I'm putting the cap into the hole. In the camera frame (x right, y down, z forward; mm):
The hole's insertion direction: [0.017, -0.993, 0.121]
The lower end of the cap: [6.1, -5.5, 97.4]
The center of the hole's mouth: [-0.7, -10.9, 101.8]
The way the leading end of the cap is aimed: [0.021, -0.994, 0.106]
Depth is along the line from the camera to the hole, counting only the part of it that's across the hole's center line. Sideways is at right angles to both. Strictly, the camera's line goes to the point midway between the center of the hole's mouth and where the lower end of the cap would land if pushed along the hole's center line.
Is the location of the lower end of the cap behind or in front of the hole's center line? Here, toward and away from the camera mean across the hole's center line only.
In front

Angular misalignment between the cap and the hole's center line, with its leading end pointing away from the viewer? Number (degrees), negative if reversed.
-1

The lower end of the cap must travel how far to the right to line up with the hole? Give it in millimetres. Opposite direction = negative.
-7.0
